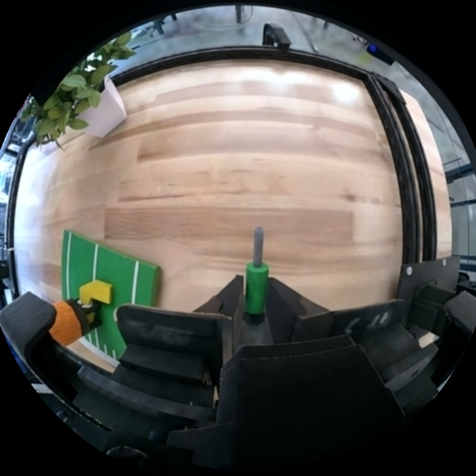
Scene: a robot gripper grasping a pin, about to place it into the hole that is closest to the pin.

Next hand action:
Tilt the pin's rear end 7° nearer to the camera, pivoting on its leading end. Move the pin 2.8 mm nearer to the camera. Then push it straight in.
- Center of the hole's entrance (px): (254, 316)
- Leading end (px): (254, 307)
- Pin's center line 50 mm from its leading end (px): (259, 233)
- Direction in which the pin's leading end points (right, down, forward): [-0.01, 0.95, 0.30]
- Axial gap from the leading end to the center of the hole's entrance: 6.4 mm
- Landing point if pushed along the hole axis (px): (254, 313)
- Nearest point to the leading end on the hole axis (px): (254, 310)
